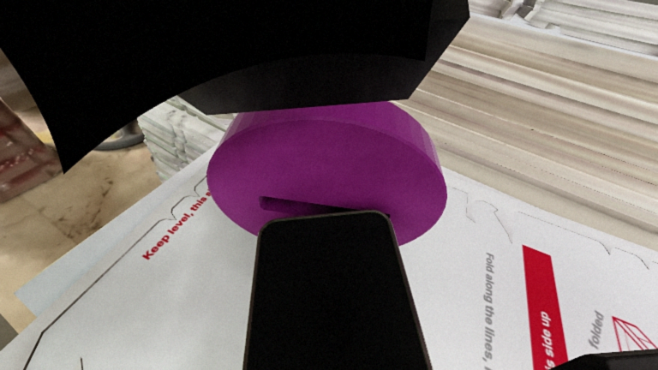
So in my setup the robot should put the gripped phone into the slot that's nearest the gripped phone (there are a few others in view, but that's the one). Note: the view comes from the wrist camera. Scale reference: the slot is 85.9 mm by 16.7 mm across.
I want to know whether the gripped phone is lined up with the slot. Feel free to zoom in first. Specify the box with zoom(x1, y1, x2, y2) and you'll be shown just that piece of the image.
zoom(160, 80, 450, 370)
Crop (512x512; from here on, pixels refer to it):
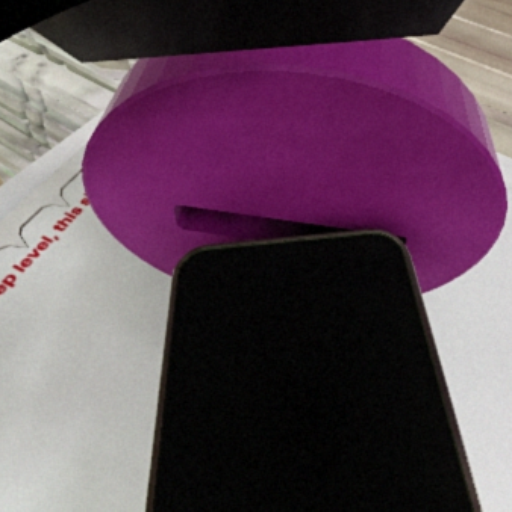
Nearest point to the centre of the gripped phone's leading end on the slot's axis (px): (288, 248)
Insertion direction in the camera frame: [0.09, -0.78, 0.62]
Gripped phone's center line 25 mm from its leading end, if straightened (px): (282, 309)

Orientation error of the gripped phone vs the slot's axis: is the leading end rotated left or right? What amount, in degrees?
10 degrees left
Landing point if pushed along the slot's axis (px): (291, 226)
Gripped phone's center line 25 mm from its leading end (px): (295, 308)
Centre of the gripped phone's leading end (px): (289, 241)
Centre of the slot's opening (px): (290, 233)

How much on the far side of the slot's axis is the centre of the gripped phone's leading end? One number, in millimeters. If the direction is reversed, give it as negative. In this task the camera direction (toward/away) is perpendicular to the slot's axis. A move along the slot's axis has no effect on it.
-4.8

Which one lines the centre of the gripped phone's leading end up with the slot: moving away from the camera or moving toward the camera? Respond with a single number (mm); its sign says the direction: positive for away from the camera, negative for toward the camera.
4.8
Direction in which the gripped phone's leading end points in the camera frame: [-0.08, -0.78, 0.62]

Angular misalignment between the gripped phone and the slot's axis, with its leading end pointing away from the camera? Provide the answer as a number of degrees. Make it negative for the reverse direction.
1
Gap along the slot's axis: 6.4 mm

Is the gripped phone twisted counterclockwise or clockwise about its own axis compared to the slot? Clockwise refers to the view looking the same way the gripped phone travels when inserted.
Counterclockwise

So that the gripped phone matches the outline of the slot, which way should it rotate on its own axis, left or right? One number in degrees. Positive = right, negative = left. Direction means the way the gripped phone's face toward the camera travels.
10
